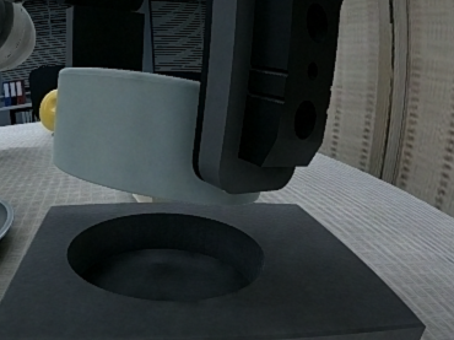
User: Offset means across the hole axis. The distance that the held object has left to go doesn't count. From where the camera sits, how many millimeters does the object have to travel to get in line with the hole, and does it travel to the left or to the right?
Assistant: 3 mm, to the right
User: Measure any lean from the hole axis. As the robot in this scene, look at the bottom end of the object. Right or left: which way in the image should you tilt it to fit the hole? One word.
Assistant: right
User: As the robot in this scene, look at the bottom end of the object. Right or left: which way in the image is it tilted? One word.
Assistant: left
